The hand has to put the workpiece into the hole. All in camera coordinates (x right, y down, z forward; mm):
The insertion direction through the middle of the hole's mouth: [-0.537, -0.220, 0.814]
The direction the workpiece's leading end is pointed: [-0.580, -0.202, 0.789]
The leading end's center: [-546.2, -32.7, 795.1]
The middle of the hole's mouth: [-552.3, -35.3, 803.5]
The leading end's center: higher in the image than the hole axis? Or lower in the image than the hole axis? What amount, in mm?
0 mm
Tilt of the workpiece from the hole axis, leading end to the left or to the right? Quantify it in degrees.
3° left
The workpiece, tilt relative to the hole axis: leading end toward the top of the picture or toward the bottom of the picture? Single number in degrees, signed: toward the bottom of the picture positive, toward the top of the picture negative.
1
